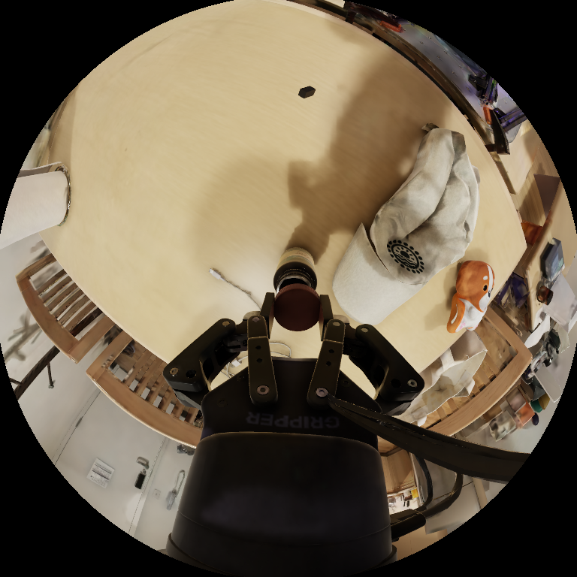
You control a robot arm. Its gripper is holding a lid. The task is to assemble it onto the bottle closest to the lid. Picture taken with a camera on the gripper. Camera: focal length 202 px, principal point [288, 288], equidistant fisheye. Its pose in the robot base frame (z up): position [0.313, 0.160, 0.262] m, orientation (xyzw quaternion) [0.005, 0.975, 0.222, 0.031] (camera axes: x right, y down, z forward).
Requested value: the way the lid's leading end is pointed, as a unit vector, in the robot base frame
[0.01, 0.05, -1.00]
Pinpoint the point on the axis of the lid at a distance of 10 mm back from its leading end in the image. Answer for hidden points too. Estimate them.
[297, 311]
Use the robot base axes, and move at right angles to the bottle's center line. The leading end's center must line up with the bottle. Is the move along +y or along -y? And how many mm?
-y, 0.4 mm
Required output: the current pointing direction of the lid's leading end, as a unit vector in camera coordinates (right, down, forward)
[0.05, -0.39, 0.92]
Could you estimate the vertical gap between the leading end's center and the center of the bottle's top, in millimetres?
23.4 mm
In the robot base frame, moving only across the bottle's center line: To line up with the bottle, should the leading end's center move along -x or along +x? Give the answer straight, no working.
+x
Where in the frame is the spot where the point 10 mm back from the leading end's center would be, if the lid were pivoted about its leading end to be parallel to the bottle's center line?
[297, 311]
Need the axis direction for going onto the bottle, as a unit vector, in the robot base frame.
[0.00, 0.00, -1.00]
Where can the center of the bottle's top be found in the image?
[294, 292]
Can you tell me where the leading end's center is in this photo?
[297, 305]
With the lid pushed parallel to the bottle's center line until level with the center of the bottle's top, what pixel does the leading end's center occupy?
[297, 293]
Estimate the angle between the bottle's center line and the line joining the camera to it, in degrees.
27°
